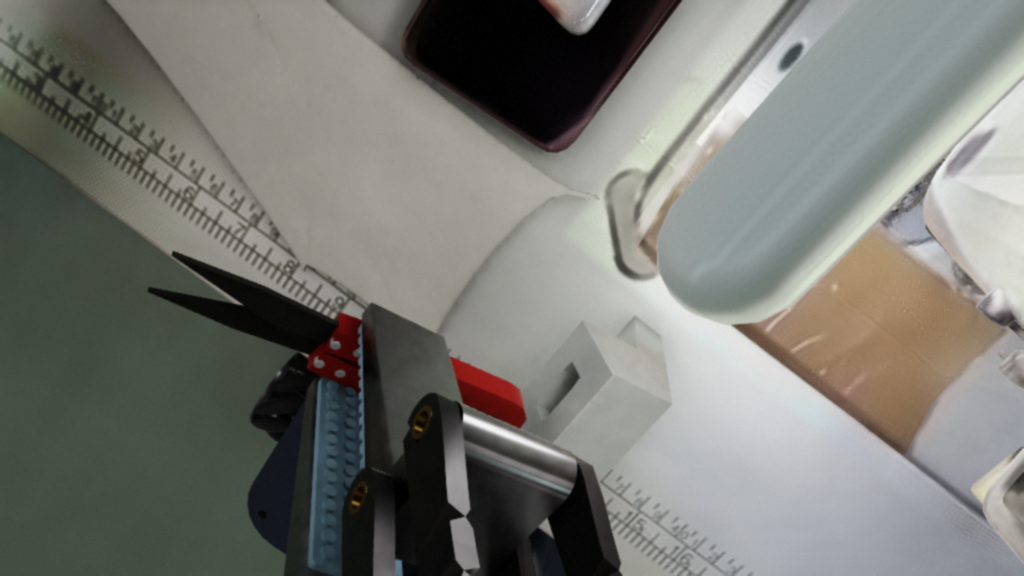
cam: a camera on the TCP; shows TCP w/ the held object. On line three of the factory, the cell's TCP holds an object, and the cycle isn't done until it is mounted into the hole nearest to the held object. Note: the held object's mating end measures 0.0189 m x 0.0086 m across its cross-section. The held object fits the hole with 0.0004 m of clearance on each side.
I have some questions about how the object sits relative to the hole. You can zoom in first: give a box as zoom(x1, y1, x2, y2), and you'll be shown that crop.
zoom(420, 290, 660, 530)
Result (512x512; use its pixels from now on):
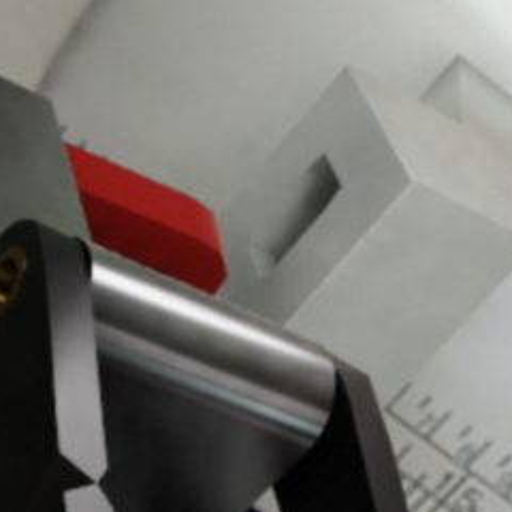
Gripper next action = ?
Twist the object 12 deg anticlockwise, as seen from its tail end. Shift the object 13 mm toward the top of the picture. Then guide it straight in.
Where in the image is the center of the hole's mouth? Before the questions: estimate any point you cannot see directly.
(292, 216)
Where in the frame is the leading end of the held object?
(207, 276)
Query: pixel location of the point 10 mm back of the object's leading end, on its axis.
(153, 254)
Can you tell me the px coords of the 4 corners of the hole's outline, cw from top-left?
(323, 150), (342, 188), (261, 282), (245, 242)
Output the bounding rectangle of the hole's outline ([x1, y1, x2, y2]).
[245, 150, 342, 282]
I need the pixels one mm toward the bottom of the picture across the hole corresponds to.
6.7
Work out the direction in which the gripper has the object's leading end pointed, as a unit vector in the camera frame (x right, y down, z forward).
[0.77, 0.40, 0.50]
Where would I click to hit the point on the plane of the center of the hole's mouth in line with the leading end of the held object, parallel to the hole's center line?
(256, 297)
